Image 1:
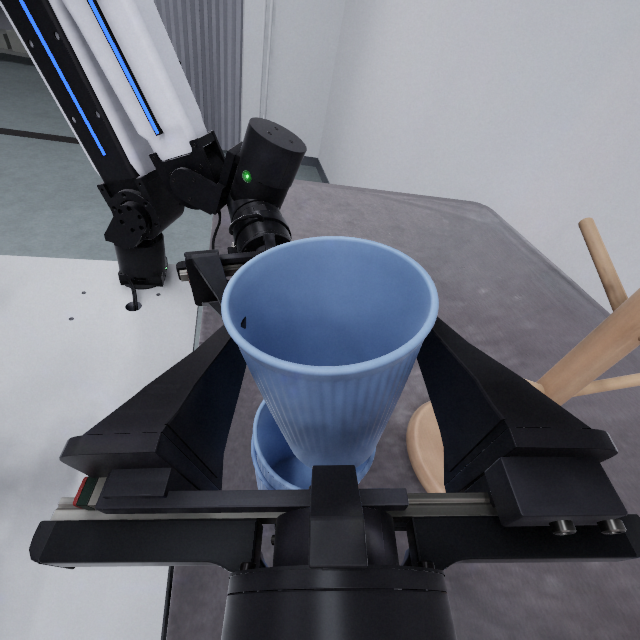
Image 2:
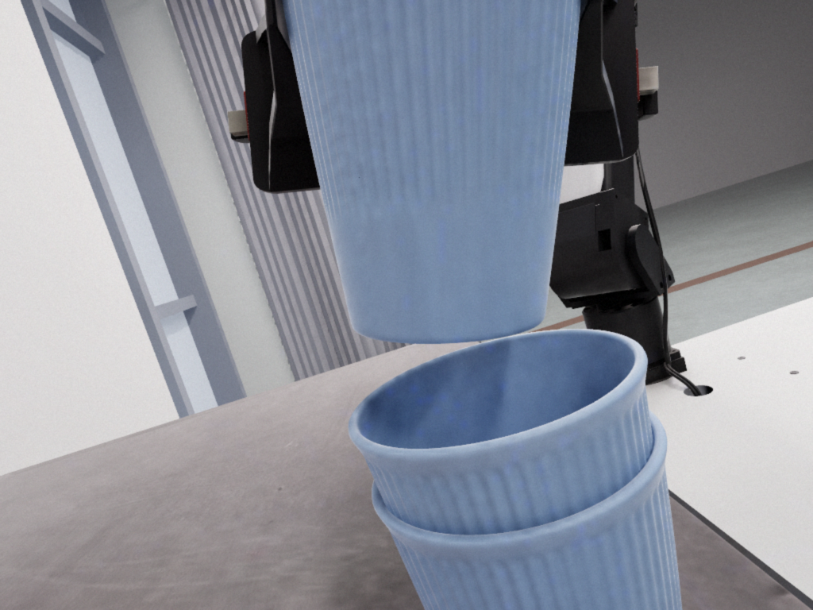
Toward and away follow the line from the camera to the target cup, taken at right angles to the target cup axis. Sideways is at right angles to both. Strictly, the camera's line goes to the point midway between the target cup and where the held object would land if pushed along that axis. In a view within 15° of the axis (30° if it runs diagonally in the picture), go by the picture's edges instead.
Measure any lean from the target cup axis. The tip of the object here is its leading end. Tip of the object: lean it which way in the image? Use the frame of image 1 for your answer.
Left

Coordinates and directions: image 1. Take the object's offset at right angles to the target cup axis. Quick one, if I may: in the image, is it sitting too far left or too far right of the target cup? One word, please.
right

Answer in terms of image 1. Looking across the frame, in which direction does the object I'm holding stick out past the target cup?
To the right.

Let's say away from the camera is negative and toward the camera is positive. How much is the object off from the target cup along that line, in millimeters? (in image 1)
+5.2 mm

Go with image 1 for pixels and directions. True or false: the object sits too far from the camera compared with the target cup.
False

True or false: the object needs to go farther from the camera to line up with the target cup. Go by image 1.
True
